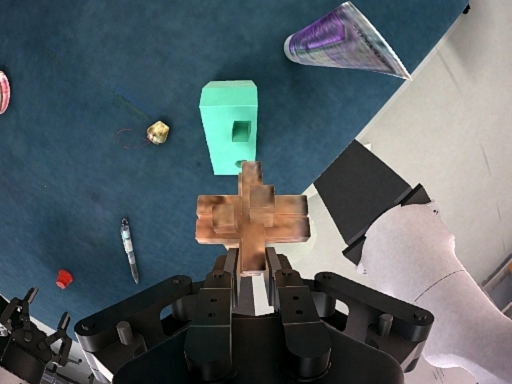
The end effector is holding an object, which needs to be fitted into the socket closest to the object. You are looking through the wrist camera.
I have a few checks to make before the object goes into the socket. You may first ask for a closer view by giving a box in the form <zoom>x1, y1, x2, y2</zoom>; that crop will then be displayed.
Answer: <zoom>120, 50, 430, 360</zoom>
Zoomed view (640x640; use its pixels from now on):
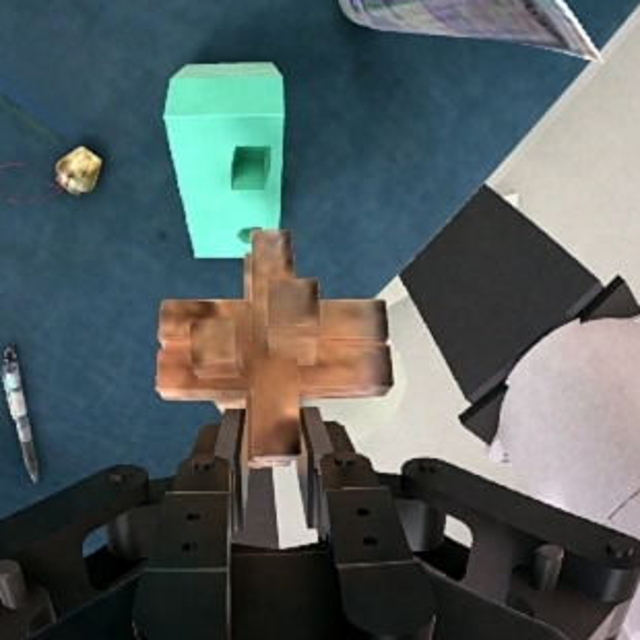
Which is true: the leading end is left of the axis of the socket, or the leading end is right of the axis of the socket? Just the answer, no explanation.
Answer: right
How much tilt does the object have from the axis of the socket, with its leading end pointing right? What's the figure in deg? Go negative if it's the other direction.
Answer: 0
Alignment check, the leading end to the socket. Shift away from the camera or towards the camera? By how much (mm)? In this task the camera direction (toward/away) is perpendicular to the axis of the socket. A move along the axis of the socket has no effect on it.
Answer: 9.8 mm away
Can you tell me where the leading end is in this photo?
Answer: [267, 250]
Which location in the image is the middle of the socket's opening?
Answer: [250, 169]
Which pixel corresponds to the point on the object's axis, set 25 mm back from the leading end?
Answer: [268, 315]
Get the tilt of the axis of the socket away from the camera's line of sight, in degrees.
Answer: 50
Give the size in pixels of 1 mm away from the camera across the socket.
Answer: 1.5
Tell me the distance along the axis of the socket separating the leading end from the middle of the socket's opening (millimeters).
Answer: 44.9
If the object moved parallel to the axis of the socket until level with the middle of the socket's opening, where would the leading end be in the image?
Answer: [266, 153]
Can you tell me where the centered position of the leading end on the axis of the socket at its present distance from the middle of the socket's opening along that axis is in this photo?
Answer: [248, 264]
